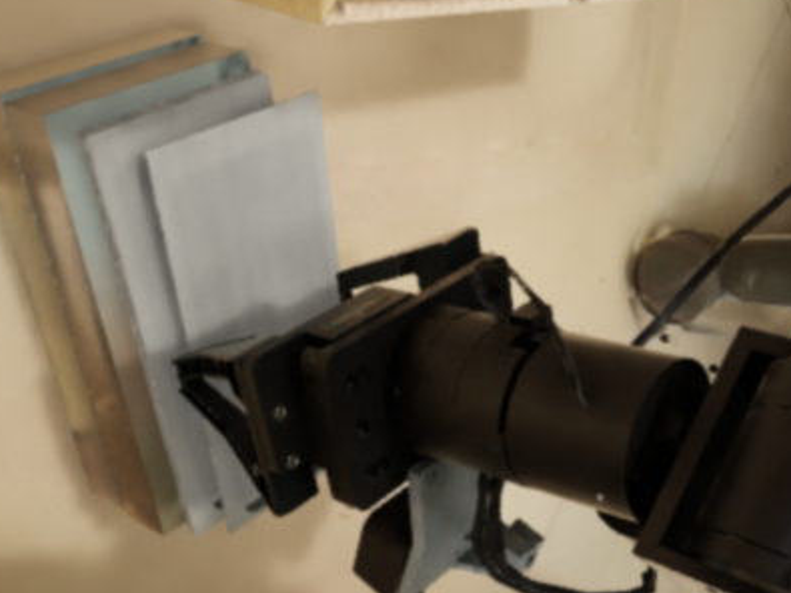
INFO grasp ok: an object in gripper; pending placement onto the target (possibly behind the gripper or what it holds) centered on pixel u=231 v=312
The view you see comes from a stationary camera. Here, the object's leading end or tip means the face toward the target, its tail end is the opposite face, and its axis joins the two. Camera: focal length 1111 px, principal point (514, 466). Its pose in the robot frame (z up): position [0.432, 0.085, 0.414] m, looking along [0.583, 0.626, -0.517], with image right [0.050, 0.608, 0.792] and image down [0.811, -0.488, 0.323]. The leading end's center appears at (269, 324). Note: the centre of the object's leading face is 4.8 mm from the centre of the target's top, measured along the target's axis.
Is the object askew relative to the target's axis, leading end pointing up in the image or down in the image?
Up
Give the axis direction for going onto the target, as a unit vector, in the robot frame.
[0.00, 0.00, -1.00]
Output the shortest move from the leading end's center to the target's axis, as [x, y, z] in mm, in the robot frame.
[-10.8, -14.0, 0.0]
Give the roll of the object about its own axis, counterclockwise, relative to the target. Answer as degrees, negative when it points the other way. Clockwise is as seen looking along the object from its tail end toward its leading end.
-1
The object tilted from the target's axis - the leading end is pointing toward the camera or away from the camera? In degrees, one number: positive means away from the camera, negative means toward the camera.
-1
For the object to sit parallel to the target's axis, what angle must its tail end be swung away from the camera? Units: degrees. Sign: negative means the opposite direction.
-1
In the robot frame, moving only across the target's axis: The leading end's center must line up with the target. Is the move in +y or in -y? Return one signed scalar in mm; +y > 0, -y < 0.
-14
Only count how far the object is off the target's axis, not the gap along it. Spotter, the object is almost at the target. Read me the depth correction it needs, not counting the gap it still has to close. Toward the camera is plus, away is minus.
+18 mm
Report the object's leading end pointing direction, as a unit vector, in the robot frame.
[-0.04, 0.01, -1.00]
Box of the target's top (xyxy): [87, 72, 334, 528]
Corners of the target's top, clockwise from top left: (87, 137), (270, 72), (334, 437), (197, 528)
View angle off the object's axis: 46°
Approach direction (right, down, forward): [-0.79, -0.32, 0.52]
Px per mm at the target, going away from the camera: 1.8
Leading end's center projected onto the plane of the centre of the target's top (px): (262, 321)
